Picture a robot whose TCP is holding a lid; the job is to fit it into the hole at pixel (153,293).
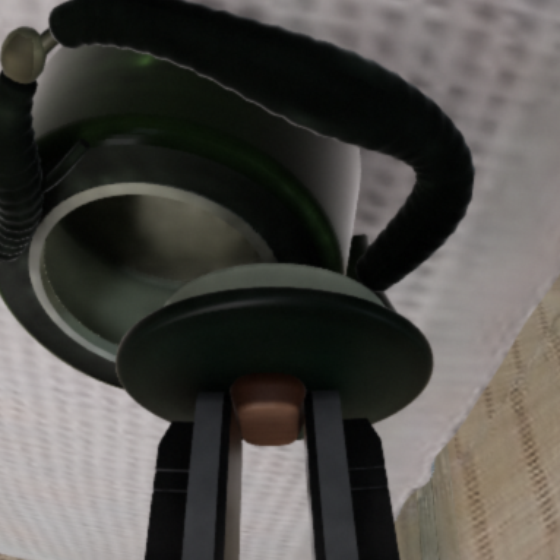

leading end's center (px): (274, 329)
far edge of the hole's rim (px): (150, 366)
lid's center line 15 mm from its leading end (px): (274, 395)
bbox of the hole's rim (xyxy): [41, 196, 273, 368]
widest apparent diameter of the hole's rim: 238 px
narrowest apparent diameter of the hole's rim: 166 px
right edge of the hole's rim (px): (272, 311)
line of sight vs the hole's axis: 46.6 degrees
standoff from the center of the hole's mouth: 11.5 mm
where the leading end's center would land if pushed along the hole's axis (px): (275, 290)

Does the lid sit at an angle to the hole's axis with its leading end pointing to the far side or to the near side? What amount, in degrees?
near side, 10.5 degrees

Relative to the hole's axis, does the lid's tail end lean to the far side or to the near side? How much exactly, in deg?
far side, 10.5 degrees

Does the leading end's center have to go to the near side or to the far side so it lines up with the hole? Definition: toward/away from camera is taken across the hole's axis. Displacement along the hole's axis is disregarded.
far side

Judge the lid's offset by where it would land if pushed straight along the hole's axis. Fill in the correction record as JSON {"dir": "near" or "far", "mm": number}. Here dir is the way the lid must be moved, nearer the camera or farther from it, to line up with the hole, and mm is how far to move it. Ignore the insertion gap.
{"dir": "far", "mm": 6.8}

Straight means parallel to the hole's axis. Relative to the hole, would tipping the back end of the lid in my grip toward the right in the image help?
No
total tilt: 11.1 degrees
